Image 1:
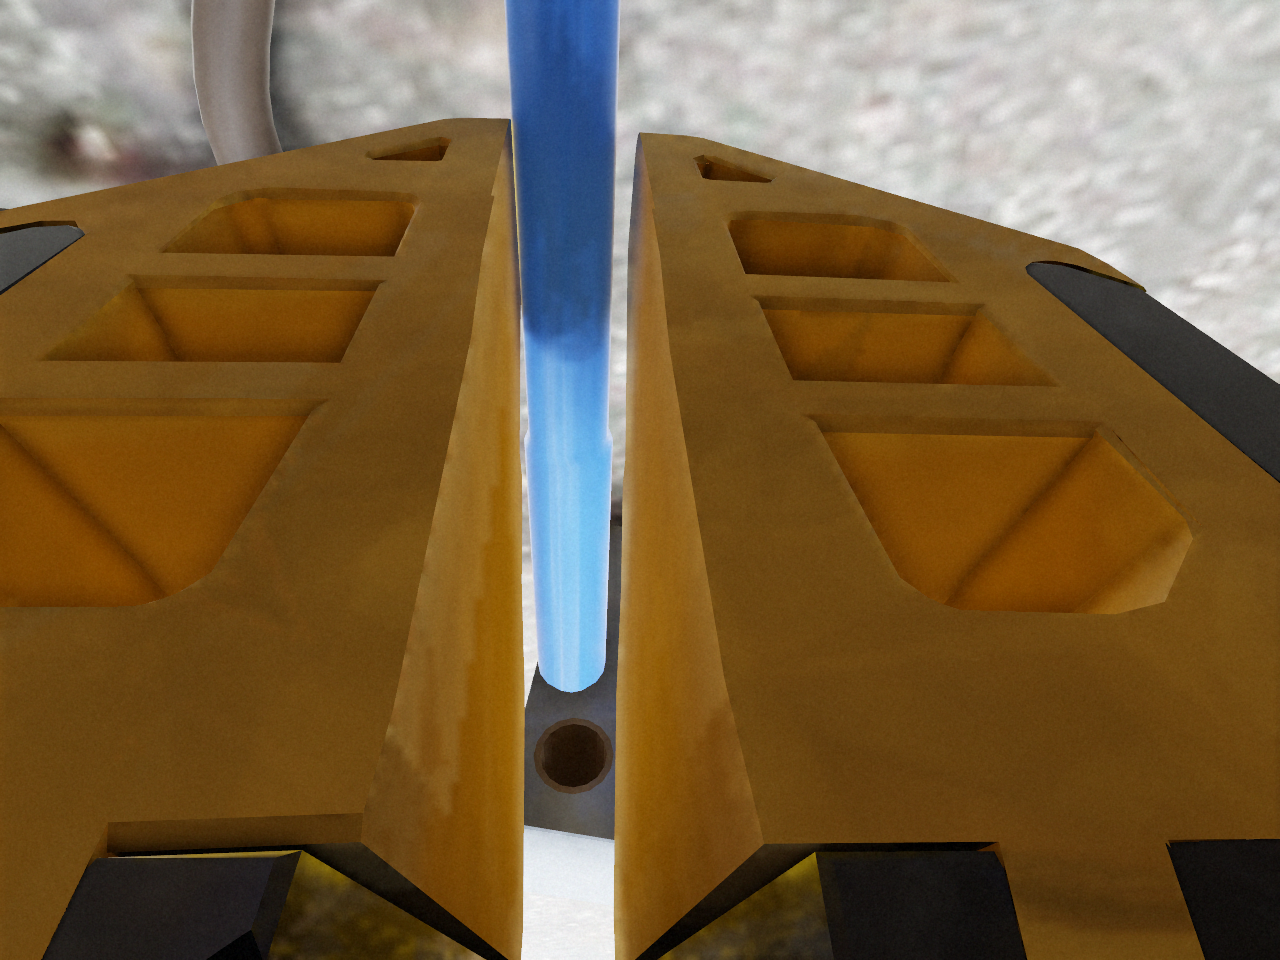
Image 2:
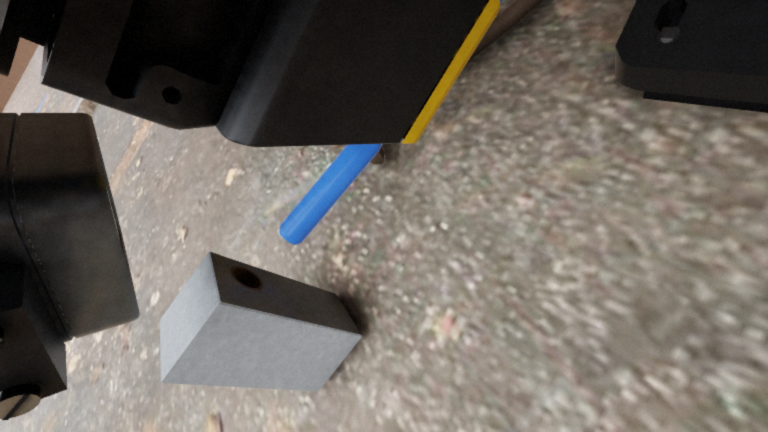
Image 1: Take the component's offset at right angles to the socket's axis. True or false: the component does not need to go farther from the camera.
True

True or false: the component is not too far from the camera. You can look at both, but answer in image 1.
False

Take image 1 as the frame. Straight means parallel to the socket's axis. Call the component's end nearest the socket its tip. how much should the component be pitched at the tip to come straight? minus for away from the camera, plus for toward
-4°

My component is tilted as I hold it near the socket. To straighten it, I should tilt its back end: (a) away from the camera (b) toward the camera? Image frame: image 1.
b

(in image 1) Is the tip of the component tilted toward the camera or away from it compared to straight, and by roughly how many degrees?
Toward the camera, 4°
